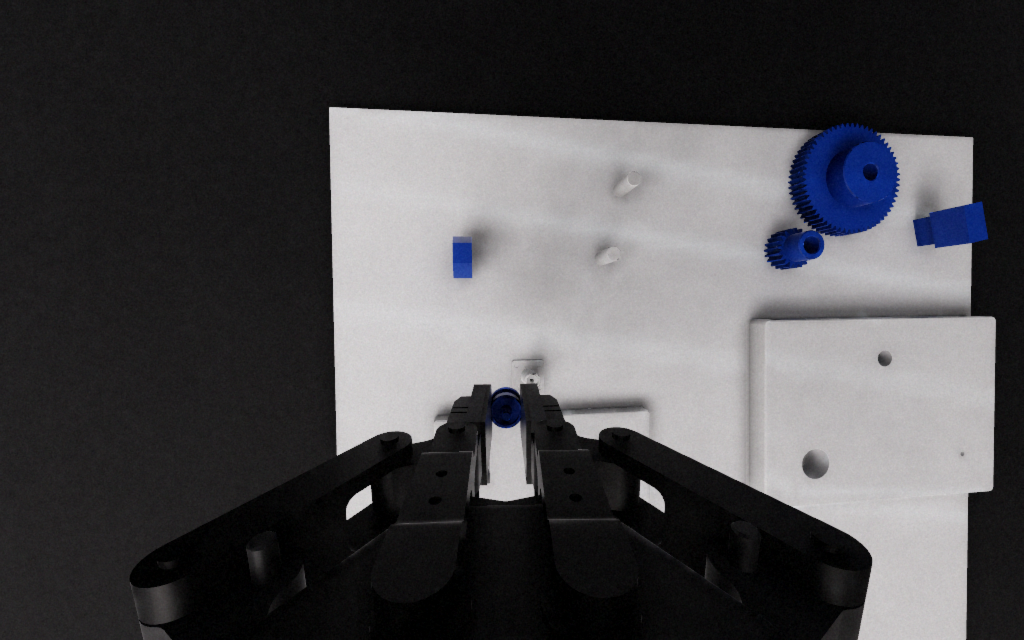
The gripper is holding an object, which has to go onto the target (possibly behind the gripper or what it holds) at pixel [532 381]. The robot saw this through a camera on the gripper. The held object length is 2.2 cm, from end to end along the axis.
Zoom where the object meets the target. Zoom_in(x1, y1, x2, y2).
zoom_in(430, 320, 560, 450)
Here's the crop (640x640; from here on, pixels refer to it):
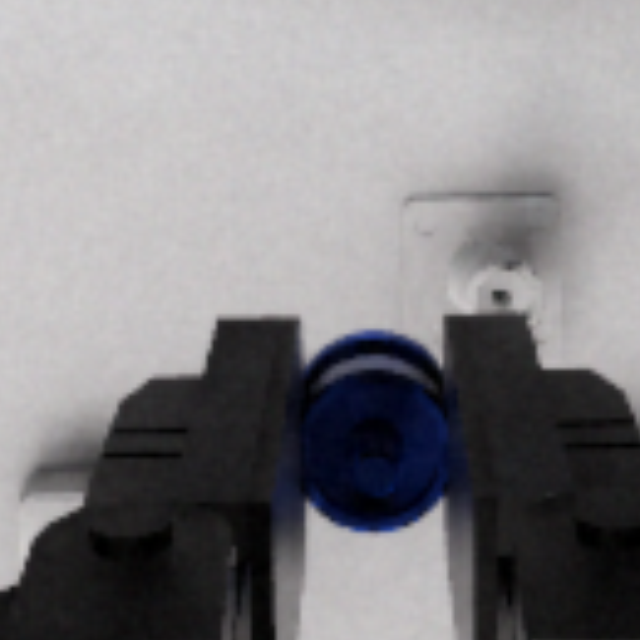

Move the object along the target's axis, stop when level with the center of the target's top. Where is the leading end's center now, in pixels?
[345, 344]

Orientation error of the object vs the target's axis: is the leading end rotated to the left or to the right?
Right

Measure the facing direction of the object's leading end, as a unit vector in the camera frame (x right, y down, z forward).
[-0.02, -0.01, 1.00]

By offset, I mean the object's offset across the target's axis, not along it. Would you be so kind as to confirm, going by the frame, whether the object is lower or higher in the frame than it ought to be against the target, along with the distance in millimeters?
Lower, 4 mm

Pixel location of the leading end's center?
[373, 410]

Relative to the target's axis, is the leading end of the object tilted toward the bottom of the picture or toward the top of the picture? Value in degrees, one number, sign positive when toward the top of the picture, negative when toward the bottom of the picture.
-1

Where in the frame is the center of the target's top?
[506, 301]

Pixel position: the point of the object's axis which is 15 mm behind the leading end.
[374, 453]

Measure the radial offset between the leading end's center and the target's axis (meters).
0.017 m
